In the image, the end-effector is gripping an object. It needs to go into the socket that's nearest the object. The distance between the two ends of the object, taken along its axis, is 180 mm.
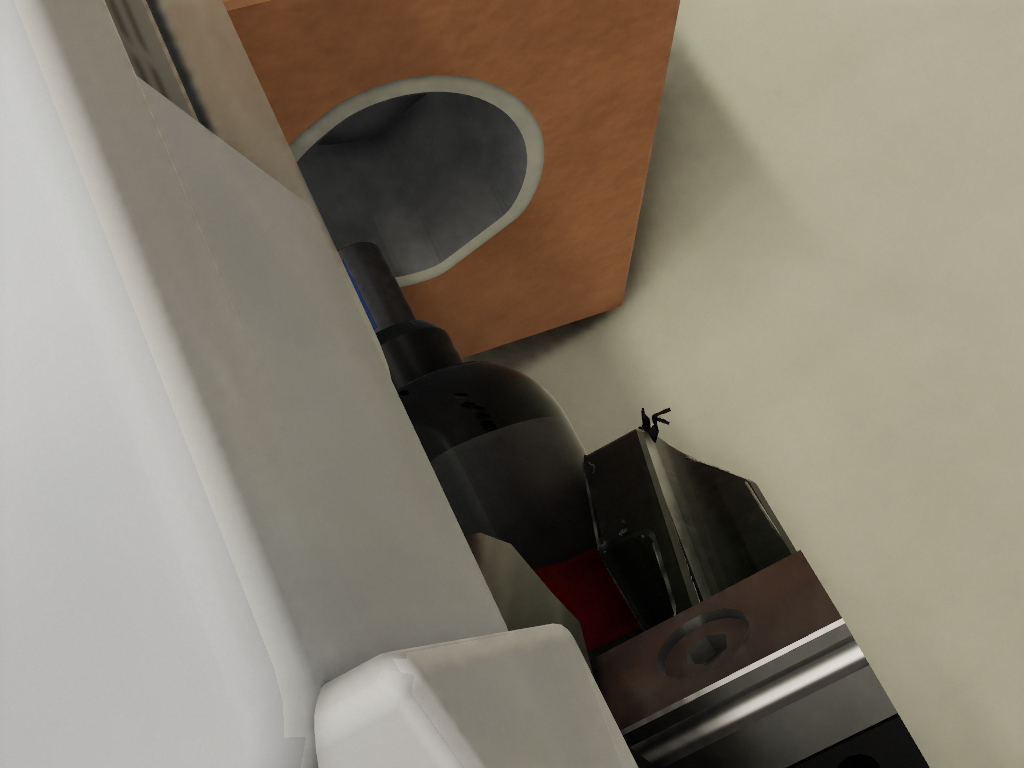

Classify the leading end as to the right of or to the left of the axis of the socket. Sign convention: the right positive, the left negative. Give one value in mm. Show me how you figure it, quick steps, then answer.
Leading end at (346, 261), socket at (407, 193)
Gap along the axis ≈ 2.5 mm
Pushed straight in, it lands at (340, 248)
Its miss has a component of 82.9 px to the left
Scale that way ≈ 6.99 px/mm
Offset = 82.9 / 6.99 = 11.9 mm
Final answer: -11.9

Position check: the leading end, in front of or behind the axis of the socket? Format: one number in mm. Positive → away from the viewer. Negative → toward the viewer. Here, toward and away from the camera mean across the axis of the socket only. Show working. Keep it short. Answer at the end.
Leading end at (346, 261), socket at (407, 193)
Gap along the axis ≈ 2.5 mm
Pushed straight in, it lands at (340, 248)
Its miss has a component of 24.1 px away from the viewer
Scale that way ≈ 4.46 px/mm
Offset = 24.1 / 4.46 = 5.4 mm
Final answer: 5.4

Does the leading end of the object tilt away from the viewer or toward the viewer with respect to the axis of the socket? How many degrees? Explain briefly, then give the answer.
Leading end at (346, 261)
30 mm back along its center line: (436, 441)
If it were straight, that would be at (415, 431)
The difference has a component of 22.2 px away from the viewer
At about 3.43 px/mm, that's 22.2 / 3.43 = 6.5 mm
Its back end leans asin(6.5 / 30) = 13° that way, so its leading end points toward the viewer
Final answer: 13° toward

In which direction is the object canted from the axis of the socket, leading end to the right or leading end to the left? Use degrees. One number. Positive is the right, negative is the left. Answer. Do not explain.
-4
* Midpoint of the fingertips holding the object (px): (503, 546)
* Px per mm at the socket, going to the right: 7.1
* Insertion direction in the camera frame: [-0.38, -0.80, 0.47]
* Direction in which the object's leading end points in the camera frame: [-0.45, -0.85, 0.26]
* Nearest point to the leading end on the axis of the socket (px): (413, 206)
